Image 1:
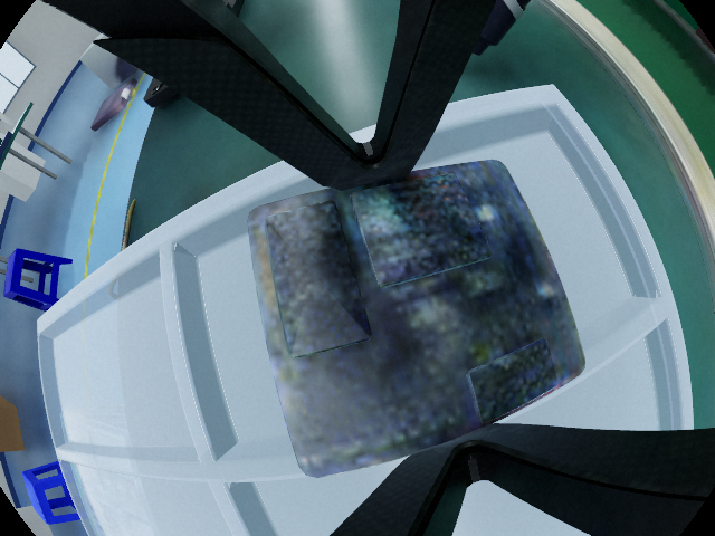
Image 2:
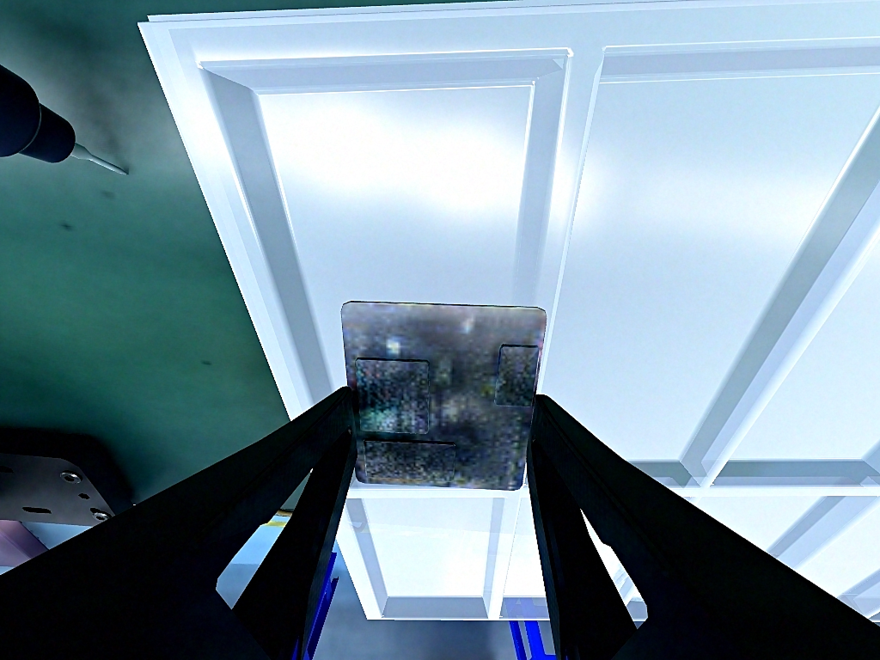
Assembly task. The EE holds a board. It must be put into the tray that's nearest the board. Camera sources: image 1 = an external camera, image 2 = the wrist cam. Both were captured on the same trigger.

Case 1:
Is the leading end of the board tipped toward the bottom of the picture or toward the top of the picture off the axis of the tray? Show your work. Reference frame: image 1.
Leading end at (428, 295)
10 mm back along its center line: (442, 282)
If it were straight, that would be at (432, 287)
The difference has a component of 4.9 px toward the top of the picture
At about 5.94 px/mm, that's 4.9 / 5.94 = 0.8 mm
Its tail end leans asin(0.8 / 10) = 5° that way, so its leading end points toward the bottom of the picture
Final answer: Down

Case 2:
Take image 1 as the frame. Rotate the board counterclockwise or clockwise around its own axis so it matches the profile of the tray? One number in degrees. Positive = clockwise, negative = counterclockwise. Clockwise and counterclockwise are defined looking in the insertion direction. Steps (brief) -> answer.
Across its leading end, its midline runs from (385, 178) to (468, 432)
Matched to the tray, that would run from (380, 179) to (474, 430)
So it's rolled about 3° clockwise
Final answer: -3

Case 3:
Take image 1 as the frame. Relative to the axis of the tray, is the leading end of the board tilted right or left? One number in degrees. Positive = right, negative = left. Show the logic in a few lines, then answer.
Leading end at (428, 295)
10 mm back along its center line: (442, 282)
If it were straight, that would be at (432, 287)
The difference has a component of 10.6 px right
At about 5.94 px/mm, that's 10.6 / 5.94 = 1.8 mm
Its tail end leans asin(1.8 / 10) = 10° that way, so its leading end points left
Final answer: -10

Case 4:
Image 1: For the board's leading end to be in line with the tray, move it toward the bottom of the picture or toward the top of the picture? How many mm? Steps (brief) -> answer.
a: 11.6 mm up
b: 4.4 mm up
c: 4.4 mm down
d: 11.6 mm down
Leading end at (428, 295), tray at (415, 268)
Gap along the axis ≈ 24.0 mm
Pushed straight in, it lands at (422, 308)
Its miss has a component of 40.4 px toward the bottom of the picture
Scale that way ≈ 3.47 px/mm
Offset = 40.4 / 3.47 = 11.6 mm
Final answer: a
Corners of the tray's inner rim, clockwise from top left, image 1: (170, 242), (557, 103), (662, 297), (214, 463)
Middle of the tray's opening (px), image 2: (410, 355)
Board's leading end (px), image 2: (440, 404)
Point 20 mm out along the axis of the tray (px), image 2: (404, 391)
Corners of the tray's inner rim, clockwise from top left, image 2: (200, 66), (570, 52), (507, 489), (338, 490)
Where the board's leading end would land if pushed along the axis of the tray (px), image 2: (441, 359)
